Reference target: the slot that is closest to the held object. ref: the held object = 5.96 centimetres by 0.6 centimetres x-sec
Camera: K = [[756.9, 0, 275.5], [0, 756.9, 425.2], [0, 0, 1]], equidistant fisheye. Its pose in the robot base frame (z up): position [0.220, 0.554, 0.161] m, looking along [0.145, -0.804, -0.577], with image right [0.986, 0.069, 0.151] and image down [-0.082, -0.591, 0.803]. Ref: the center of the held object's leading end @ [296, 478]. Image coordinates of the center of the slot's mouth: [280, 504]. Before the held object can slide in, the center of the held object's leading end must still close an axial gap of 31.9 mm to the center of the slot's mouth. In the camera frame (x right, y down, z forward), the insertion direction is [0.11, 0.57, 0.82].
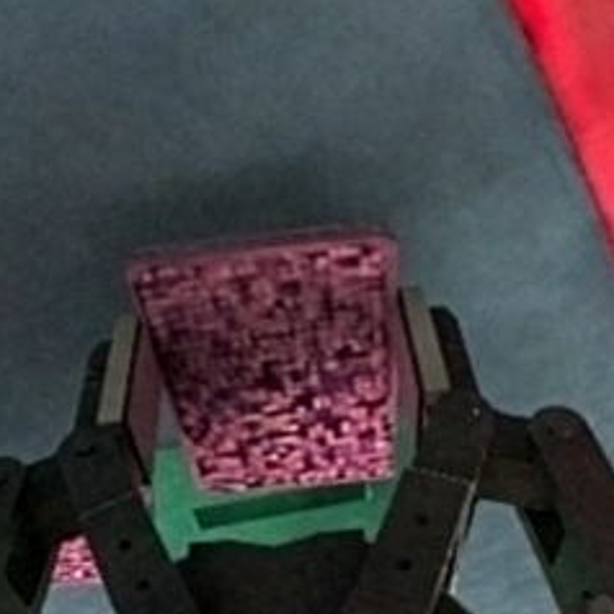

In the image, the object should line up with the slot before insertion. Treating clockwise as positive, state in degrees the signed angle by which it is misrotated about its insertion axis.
+6°

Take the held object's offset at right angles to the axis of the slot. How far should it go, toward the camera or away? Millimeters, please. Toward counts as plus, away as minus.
-10.3 mm

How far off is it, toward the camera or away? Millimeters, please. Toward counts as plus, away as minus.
+10.3 mm

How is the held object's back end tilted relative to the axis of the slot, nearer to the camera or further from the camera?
further

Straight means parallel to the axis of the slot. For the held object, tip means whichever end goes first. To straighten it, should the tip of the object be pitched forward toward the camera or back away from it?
The tip should be pitched back away from the camera.

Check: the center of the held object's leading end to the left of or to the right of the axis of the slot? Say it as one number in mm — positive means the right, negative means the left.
6.5

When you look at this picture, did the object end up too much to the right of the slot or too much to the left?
right

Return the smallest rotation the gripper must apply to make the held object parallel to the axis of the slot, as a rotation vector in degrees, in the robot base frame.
[4, 1, 1]

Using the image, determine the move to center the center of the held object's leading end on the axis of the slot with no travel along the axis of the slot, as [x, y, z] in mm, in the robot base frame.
[-6.5, -1.2, -10.2]

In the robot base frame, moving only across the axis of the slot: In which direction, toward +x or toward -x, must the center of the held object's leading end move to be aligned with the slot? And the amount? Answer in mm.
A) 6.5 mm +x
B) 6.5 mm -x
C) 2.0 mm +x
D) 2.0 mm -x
B

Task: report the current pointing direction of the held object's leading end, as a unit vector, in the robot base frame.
[0.17, -0.98, 0.07]

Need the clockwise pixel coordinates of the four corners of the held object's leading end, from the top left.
[201, 479], [390, 461], [392, 477], [201, 495]

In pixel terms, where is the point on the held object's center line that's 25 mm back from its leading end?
[288, 427]

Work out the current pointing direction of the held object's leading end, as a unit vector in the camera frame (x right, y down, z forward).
[0.11, 0.62, 0.78]

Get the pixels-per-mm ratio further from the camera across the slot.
2.5

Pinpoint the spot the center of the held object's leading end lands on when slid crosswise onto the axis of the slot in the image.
[269, 455]

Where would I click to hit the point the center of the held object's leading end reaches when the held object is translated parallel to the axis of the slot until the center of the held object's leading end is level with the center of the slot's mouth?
[304, 526]
